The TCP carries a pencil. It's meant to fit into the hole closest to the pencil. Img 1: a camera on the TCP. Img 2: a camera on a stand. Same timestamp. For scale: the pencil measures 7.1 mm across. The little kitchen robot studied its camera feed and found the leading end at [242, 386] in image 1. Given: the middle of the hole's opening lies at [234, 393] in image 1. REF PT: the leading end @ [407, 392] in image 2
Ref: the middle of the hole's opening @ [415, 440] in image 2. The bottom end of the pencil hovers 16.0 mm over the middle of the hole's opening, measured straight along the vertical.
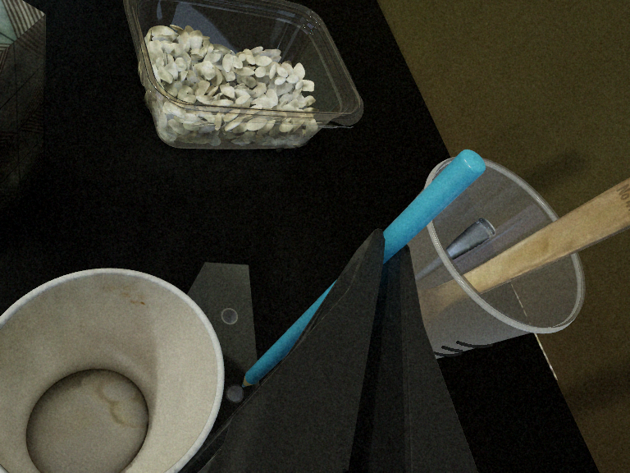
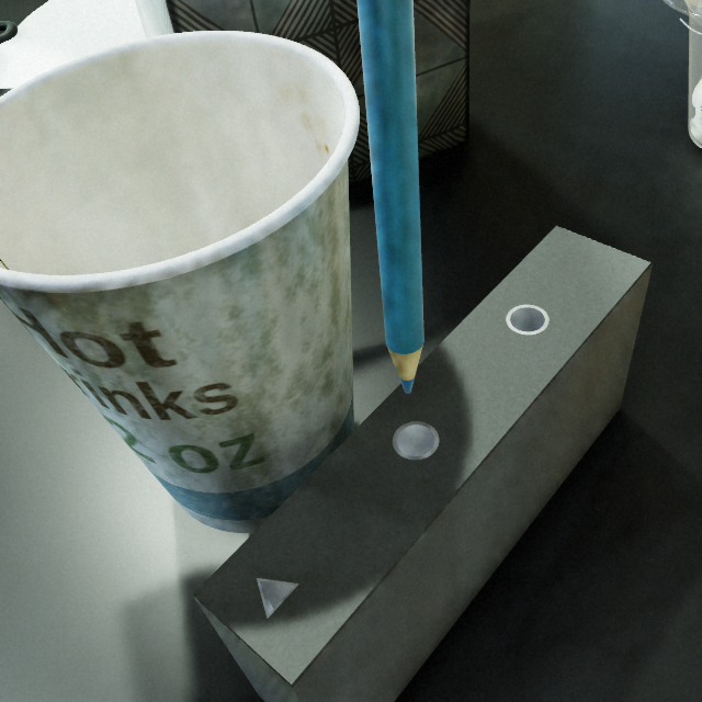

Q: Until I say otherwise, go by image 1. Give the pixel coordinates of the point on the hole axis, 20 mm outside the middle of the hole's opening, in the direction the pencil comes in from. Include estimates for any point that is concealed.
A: [246, 384]
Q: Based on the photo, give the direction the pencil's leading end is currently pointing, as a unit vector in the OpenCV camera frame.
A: [-0.42, 0.53, 0.73]
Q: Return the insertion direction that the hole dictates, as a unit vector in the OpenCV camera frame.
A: [-0.43, 0.49, 0.76]
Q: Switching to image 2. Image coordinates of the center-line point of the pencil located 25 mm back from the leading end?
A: [402, 298]
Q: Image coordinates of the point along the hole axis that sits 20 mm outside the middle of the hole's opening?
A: [409, 381]
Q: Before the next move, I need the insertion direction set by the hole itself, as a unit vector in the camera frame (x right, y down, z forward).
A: [0.12, 0.66, 0.74]
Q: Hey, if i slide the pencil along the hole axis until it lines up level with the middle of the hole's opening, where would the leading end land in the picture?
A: [413, 438]
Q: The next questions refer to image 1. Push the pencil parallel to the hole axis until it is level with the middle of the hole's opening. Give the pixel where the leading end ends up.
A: [233, 393]
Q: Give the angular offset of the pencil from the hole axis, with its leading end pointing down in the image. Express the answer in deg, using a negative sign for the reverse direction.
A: 3
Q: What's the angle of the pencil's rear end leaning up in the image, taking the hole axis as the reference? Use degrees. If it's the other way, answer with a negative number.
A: 3
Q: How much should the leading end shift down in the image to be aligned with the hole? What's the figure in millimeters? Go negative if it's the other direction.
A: 0
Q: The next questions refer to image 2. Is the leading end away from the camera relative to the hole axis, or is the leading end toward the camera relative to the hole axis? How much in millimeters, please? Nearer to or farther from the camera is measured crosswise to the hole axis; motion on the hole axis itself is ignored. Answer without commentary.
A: 0 mm
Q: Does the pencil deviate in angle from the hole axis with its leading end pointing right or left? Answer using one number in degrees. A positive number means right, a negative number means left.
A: -2
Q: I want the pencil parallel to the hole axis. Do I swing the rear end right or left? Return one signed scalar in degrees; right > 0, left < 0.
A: -2
